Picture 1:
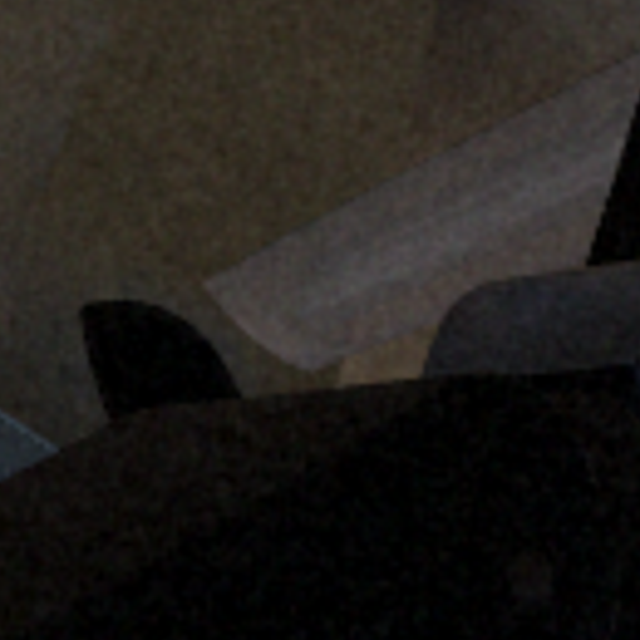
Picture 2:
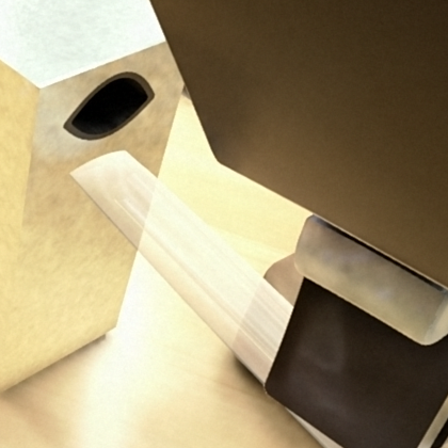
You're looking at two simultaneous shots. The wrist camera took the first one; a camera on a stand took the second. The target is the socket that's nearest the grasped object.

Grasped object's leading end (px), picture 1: [256, 329]
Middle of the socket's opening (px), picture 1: [169, 392]
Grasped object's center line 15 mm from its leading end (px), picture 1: [389, 266]
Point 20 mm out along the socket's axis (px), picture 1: [343, 347]
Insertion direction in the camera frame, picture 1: [-0.75, 0.34, 0.57]
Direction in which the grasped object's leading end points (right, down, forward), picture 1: [-0.76, 0.46, 0.46]
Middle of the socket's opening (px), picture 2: [111, 106]
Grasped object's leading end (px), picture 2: [98, 161]
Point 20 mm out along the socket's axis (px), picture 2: [199, 168]
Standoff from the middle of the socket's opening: 3.2 mm
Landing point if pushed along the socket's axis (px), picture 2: [85, 151]
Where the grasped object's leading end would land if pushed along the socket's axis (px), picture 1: [231, 336]
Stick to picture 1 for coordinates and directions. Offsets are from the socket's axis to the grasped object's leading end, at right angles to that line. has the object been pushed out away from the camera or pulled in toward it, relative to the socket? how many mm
pushed out away from the camera, 8.1 mm
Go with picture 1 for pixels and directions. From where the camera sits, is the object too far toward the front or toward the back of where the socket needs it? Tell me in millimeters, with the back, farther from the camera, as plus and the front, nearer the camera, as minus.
+8.1 mm
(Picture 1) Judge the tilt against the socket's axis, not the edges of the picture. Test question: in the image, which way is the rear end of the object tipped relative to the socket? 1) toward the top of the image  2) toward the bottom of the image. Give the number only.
1
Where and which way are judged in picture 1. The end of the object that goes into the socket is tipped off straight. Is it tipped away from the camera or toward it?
toward
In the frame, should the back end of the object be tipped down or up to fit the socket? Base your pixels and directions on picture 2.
up
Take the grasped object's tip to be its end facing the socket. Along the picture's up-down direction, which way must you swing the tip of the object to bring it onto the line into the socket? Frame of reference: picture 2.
Downward
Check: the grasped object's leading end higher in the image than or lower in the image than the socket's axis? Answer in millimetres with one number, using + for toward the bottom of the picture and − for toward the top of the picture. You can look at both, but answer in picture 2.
8.5
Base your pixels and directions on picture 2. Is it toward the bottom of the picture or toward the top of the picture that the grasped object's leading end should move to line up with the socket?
Up
